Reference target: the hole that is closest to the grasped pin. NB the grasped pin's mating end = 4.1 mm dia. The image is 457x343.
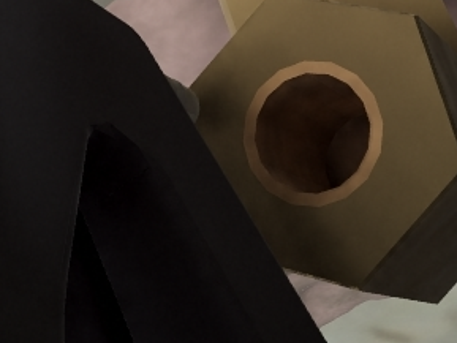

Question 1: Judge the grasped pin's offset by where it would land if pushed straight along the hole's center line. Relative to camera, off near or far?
Far

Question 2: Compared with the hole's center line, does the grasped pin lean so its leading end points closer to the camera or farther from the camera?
closer

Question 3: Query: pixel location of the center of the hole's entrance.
[311, 132]

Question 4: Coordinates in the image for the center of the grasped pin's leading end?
[181, 112]

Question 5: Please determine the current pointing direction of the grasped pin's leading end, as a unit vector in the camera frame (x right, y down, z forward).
[0.64, 0.37, 0.67]

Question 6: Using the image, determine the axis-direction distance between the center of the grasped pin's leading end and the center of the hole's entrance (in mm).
2.9 mm

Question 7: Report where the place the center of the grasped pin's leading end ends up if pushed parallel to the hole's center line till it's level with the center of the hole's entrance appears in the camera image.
[196, 118]
